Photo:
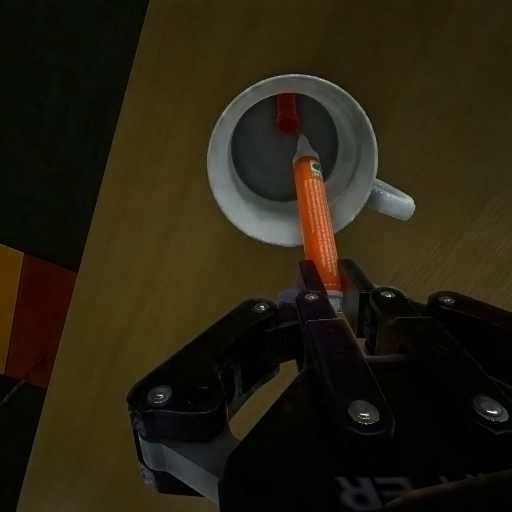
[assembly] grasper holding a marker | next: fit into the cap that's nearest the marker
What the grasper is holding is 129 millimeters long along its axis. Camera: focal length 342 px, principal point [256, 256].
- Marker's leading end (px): [301, 134]
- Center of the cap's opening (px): [288, 125]
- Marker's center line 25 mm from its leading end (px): [305, 160]
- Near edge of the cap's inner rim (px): [287, 118]
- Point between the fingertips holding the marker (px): [324, 277]
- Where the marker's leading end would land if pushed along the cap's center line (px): [300, 125]
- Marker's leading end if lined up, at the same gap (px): [288, 135]
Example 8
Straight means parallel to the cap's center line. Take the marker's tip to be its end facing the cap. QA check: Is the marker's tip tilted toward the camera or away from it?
The tip is tilted 9° away from the camera.
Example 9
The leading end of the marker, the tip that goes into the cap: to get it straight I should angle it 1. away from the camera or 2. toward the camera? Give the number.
2
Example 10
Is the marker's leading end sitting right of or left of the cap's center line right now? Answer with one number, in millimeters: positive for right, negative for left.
8.6
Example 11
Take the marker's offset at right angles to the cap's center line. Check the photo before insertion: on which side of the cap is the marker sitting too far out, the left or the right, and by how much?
The right, 8.6 mm
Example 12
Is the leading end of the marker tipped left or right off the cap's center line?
Left
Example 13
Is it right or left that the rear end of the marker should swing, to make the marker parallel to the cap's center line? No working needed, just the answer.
Left
